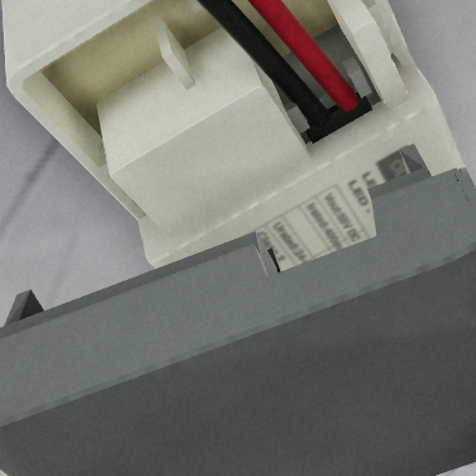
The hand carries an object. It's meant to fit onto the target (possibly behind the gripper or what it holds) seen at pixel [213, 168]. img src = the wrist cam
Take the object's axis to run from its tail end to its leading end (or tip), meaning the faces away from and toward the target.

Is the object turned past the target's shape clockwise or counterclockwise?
clockwise

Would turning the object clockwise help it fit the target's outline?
No.

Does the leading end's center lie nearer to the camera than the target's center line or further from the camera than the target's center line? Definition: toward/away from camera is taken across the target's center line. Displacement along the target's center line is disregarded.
nearer

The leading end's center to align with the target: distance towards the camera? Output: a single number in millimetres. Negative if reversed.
-3

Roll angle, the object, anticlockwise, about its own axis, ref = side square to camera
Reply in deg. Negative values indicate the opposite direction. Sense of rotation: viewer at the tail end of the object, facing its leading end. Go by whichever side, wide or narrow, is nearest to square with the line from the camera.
15

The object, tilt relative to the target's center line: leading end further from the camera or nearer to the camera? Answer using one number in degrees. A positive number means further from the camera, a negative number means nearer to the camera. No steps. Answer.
5

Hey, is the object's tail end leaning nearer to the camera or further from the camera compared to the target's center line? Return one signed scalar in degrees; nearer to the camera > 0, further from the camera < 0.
5

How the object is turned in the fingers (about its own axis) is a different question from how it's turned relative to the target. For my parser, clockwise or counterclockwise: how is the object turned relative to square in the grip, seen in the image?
clockwise

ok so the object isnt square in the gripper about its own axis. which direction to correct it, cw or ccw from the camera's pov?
ccw

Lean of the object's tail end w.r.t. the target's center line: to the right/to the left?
left

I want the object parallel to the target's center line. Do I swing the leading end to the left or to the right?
left
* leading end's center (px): (257, 298)
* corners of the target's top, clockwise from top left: (105, 177), (261, 82), (312, 159), (171, 242)
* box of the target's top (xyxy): [105, 82, 312, 242]
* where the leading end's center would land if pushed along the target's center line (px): (209, 150)
